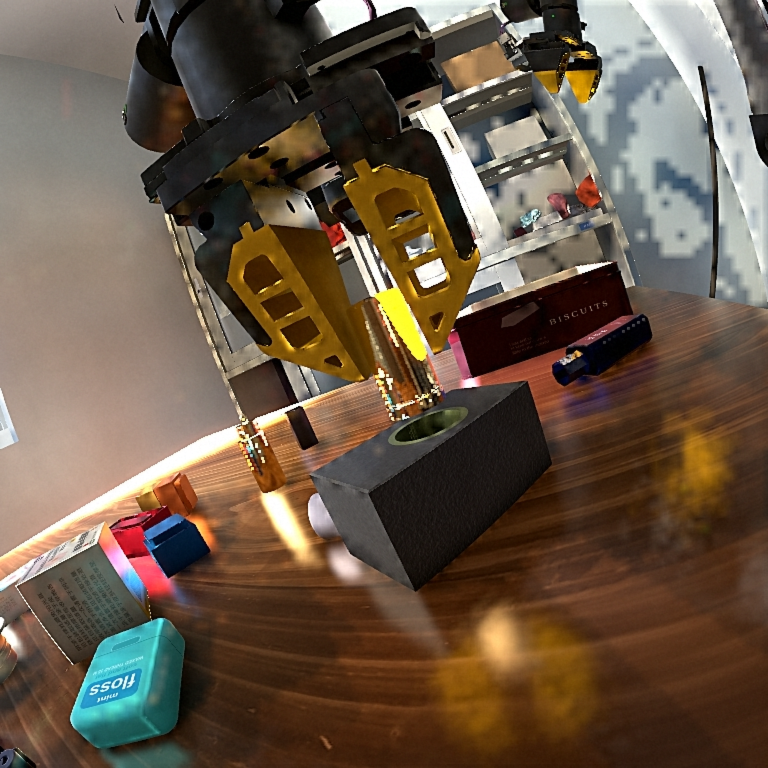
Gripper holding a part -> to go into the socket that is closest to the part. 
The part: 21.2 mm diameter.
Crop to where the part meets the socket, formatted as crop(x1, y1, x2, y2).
crop(300, 290, 520, 510)
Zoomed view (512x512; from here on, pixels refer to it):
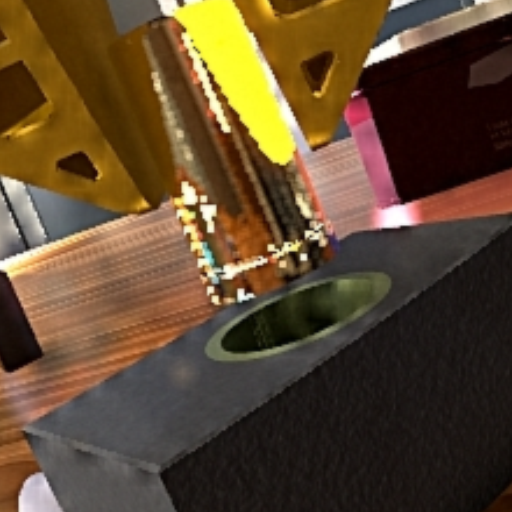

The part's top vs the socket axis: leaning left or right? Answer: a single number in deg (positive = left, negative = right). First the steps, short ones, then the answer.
Bottom at (275, 273)
30 mm back along its center line: (198, 89)
If it were straight, that would be at (200, 88)
The difference has a component of 2.9 px left
At about 6.76 px/mm, that's 2.9 / 6.76 = 0.4 mm
Its top leans asin(0.4 / 30) = 1° that way, so its bottom points right
Answer: 1

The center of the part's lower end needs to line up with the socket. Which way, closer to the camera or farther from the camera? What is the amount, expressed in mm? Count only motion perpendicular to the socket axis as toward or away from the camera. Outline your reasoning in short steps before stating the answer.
Bottom at (275, 273), socket at (297, 314)
Gap along the axis ≈ 8.3 mm
Pushed straight in, it lands at (294, 321)
Its miss has a component of 6.1 px closer to the camera
Scale that way ≈ 1.78 px/mm
Offset = 6.1 / 1.78 = 3.4 mm
Answer: 3.4 mm farther

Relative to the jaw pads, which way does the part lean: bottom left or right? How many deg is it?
0°

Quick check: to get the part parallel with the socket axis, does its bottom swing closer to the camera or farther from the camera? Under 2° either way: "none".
none

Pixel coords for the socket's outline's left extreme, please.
(220, 344)

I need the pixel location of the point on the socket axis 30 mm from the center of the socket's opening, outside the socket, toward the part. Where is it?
(226, 136)

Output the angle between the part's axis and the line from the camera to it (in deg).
78

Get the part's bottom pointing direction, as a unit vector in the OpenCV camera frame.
[0.39, 0.91, 0.12]
